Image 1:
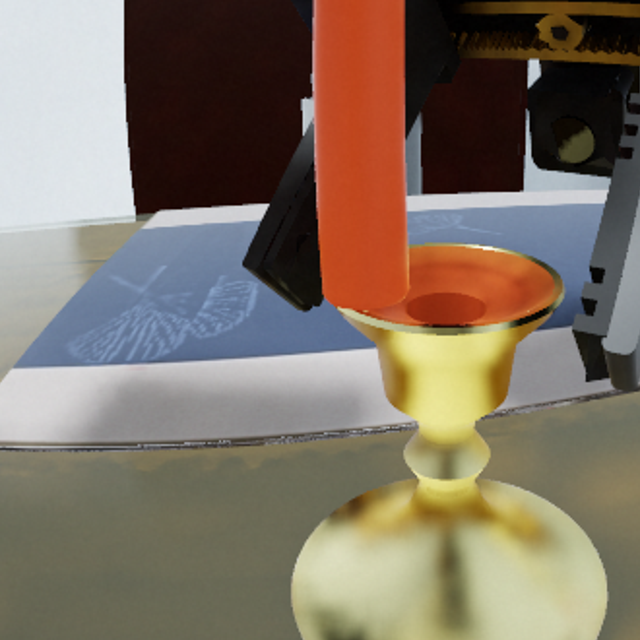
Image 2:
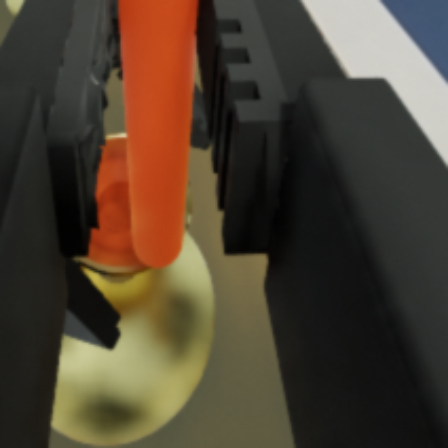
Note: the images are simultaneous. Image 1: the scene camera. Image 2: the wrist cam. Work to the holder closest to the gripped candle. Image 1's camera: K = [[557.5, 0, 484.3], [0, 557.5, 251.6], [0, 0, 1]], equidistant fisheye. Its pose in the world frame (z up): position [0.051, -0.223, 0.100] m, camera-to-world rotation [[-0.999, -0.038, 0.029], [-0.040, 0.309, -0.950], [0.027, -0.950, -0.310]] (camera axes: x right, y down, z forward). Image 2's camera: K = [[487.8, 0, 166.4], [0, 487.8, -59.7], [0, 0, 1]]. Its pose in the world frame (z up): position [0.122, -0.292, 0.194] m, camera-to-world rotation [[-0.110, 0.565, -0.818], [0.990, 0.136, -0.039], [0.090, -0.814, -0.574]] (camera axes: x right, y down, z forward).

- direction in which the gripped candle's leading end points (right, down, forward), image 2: [-0.01, 0.80, 0.59]
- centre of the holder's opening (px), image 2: [122, 194]
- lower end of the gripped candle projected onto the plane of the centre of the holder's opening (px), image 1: [366, 300]
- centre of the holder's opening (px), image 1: [446, 277]
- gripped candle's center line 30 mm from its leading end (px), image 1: [358, 65]
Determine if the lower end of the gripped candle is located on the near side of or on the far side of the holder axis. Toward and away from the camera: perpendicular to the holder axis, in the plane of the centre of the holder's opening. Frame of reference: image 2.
near side
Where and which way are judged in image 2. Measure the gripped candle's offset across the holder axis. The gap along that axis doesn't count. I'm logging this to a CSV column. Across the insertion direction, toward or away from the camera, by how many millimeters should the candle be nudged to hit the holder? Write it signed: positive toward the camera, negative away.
-10.0
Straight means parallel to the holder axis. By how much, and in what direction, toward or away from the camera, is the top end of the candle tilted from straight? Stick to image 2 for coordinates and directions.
2° toward the camera
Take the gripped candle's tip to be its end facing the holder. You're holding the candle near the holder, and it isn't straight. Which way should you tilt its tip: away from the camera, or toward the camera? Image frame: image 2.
toward
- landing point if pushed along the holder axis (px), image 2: [157, 242]
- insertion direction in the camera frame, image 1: [-0.03, 0.95, 0.31]
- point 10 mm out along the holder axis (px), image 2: [124, 173]
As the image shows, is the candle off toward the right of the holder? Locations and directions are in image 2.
Yes
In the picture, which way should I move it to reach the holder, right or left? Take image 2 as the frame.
left
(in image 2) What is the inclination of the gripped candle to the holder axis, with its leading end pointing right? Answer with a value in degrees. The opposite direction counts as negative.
4
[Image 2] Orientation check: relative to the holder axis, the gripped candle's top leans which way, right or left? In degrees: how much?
left, 4°
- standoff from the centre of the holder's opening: 0.5 mm
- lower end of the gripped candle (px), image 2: [157, 241]
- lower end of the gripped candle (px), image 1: [366, 296]
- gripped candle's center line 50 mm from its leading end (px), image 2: [158, 113]
